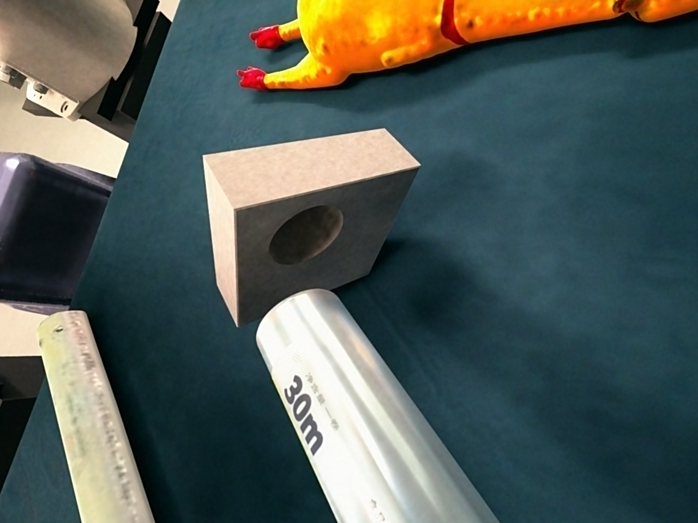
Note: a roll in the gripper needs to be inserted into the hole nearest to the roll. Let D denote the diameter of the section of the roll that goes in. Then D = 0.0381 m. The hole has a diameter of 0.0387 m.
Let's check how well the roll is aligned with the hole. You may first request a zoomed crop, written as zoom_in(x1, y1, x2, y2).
zoom_in(80, 93, 510, 523)
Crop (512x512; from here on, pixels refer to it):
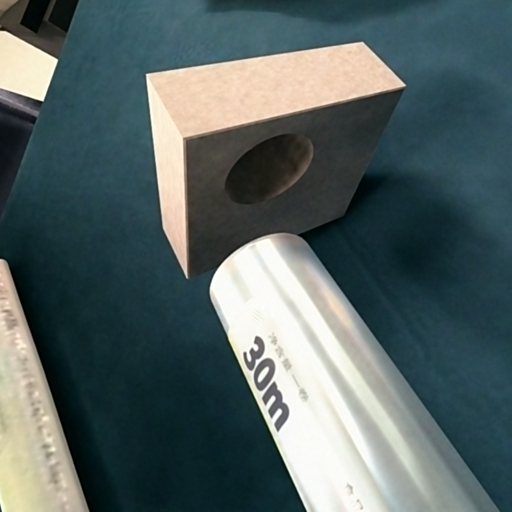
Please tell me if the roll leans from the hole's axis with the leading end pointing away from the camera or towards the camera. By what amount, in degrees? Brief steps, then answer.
If it were straight, the roll would be seen about 69° from end-on
It's seen about 57° from end-on
Its back end leans 69 - 57 = 12° towards the camera, so its leading end points away from the camera
Answer: 12° away
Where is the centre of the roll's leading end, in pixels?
(259, 269)
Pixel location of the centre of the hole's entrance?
(270, 171)
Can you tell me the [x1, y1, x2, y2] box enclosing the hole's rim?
[224, 133, 313, 204]
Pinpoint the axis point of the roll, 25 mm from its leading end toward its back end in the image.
(293, 327)
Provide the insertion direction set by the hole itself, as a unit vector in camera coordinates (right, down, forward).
[-0.53, -0.74, 0.42]
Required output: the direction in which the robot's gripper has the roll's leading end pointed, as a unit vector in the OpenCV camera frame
[-0.51, -0.63, 0.59]
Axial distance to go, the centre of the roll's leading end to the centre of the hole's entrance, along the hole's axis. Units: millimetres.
32.0 mm
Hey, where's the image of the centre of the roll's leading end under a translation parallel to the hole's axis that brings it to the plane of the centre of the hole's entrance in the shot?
(221, 202)
